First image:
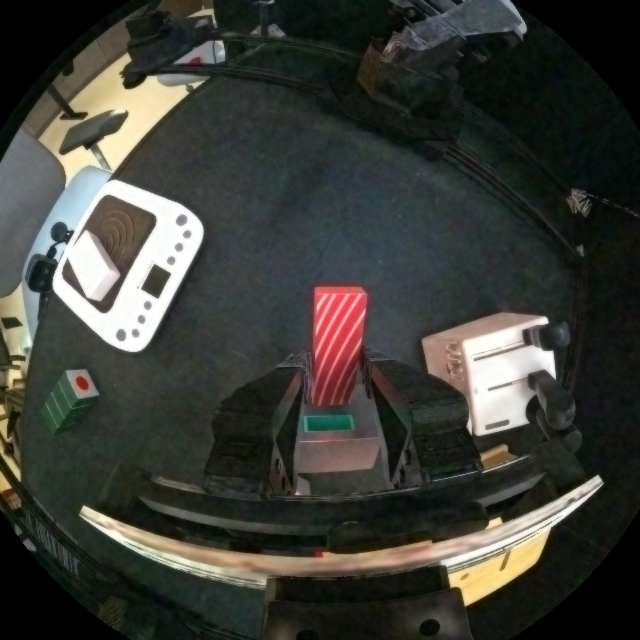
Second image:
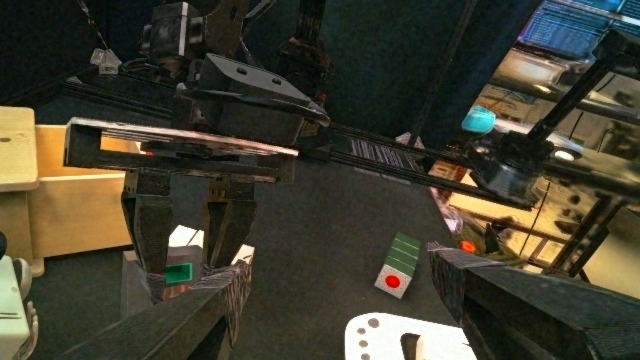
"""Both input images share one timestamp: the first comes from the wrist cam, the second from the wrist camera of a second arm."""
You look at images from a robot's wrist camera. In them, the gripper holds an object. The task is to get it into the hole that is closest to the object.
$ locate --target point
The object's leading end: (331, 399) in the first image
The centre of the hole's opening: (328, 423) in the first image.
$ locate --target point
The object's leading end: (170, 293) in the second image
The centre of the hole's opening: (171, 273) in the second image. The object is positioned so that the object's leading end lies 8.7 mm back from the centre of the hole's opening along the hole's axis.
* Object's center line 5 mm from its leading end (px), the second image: (172, 294)
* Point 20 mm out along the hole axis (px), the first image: (331, 400)

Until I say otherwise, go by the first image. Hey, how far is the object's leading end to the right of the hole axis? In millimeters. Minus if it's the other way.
0

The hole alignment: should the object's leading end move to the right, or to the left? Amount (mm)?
0 mm

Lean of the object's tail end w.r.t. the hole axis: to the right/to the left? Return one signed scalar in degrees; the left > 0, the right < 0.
-0.2
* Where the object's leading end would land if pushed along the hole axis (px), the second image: (168, 290)
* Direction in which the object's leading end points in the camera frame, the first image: [-0.04, 0.89, 0.46]

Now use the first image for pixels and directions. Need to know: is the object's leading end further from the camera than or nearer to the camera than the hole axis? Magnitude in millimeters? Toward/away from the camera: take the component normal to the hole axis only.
Further, 13 mm

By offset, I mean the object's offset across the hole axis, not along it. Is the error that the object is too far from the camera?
Yes
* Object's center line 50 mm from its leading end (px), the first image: (337, 333)
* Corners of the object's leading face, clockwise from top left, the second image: (152, 290), (187, 283), (188, 296), (153, 303)

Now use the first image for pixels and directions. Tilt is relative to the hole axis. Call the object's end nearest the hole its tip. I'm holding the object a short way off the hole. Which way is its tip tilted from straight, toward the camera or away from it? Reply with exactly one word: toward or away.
away

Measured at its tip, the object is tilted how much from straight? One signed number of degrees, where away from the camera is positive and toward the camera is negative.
+2.9°

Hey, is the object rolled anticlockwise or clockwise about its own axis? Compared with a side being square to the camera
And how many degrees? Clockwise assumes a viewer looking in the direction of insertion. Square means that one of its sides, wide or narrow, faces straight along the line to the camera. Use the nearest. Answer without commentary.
Anticlockwise, 12.4°
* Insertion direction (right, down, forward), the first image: [-0.04, 0.91, 0.41]
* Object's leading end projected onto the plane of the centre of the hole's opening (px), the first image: (330, 409)
